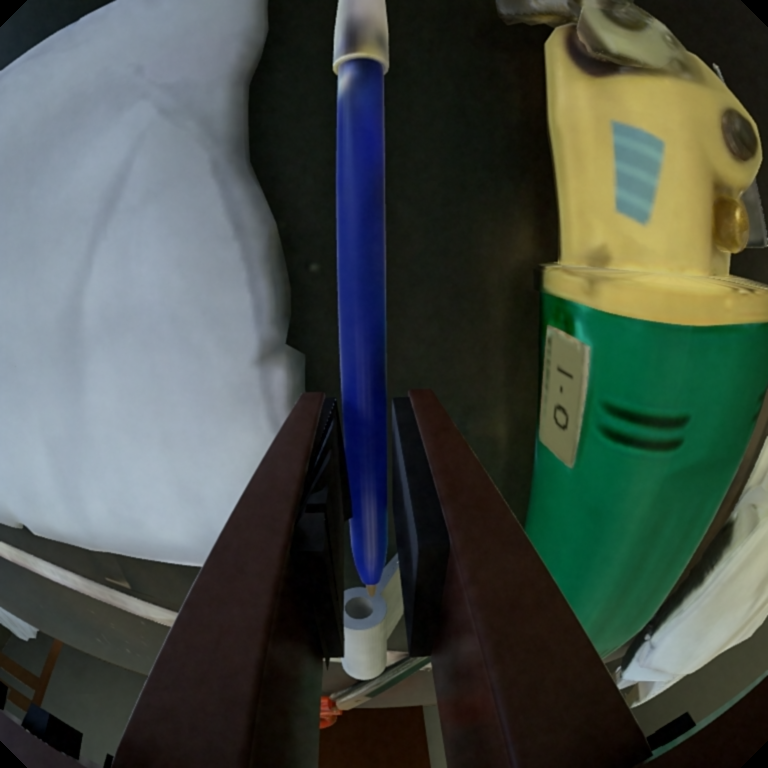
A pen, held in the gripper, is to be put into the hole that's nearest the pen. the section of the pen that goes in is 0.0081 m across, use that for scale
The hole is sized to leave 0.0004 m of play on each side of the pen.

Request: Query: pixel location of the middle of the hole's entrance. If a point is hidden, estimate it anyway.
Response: [359, 607]
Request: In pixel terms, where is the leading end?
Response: [371, 598]
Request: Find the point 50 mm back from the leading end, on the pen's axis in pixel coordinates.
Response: [364, 423]
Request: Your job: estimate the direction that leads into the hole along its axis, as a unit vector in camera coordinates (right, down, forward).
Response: [0.00, 0.94, 0.35]
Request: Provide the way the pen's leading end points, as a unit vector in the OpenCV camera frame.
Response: [0.01, 0.96, 0.30]
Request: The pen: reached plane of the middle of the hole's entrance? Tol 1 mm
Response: No
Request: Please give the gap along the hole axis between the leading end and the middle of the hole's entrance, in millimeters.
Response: 17 mm
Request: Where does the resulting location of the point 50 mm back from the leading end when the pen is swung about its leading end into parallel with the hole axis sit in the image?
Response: [366, 430]
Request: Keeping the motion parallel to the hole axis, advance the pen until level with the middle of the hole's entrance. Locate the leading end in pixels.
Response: [373, 630]
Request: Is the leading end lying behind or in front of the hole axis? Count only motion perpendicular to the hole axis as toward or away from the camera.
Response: In front
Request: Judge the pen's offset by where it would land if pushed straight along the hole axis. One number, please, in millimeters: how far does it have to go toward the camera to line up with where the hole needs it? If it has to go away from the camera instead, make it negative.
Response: -9 mm
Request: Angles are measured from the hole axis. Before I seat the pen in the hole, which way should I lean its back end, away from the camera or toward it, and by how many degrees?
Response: Toward the camera, by 3.5 degrees.
